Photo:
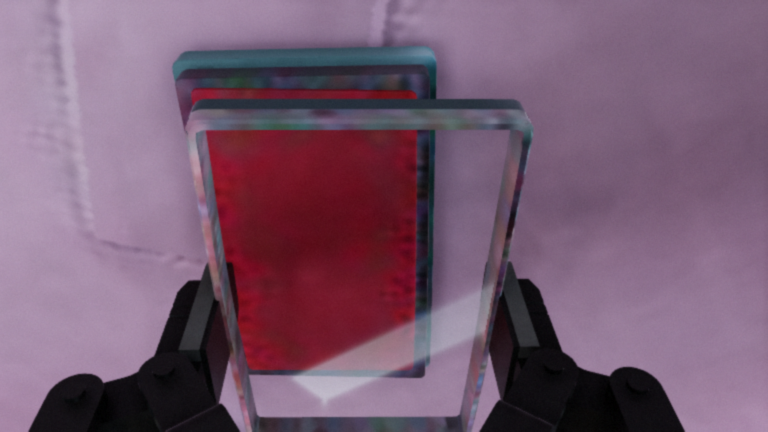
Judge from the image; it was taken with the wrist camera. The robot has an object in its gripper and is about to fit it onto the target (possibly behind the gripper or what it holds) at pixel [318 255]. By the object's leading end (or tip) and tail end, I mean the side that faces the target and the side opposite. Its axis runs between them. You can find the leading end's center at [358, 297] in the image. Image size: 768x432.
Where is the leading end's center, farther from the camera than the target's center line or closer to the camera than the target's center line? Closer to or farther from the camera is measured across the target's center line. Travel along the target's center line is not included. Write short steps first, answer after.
Leading end at [358, 297], target at [318, 255]
Gap along the axis ≈ 23.9 mm
Pushed straight on, it lands at [362, 247]
Its miss has a component of 13.2 px closer to the camera
Scale that way ≈ 2.4 px/mm
Offset = 13.2 / 2.4 = 5.5 mm
Answer: Closer
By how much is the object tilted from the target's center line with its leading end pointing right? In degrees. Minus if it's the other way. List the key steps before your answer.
Leading end at [358, 297]
10 mm back along its center line: [358, 323]
If it were straight, that would be at [356, 321]
The difference has a component of 2.5 px right
At about 3.57 px/mm, that's 2.5 / 3.57 = 0.7 mm
Its tail end leans asin(0.7 / 10) = 4° that way, so its leading end points left
Answer: -4
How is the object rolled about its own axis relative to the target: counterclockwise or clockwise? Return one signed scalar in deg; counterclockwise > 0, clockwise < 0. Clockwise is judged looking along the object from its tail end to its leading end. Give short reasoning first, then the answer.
Across its leading end, its midline runs from [224, 299] to [489, 295]
Matched to the target, that would run from [225, 303] to [490, 290]
So it's rolled about 3° clockwise
Answer: -3
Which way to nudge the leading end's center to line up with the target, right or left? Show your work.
Leading end at [358, 297], target at [318, 255]
Gap along the axis ≈ 23.9 mm
Pushed straight on, it lands at [362, 247]
Its miss has a component of 42.2 px right
Scale that way ≈ 3.06 px/mm
Offset = 42.2 / 3.06 = 13.8 mm
Answer: Left
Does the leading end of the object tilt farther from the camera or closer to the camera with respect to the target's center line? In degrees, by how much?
4° closer
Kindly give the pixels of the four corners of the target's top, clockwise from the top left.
[167, 79], [432, 74], [426, 380], [240, 380]
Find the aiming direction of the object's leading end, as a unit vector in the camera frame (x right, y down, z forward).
[-0.04, -0.62, 0.78]
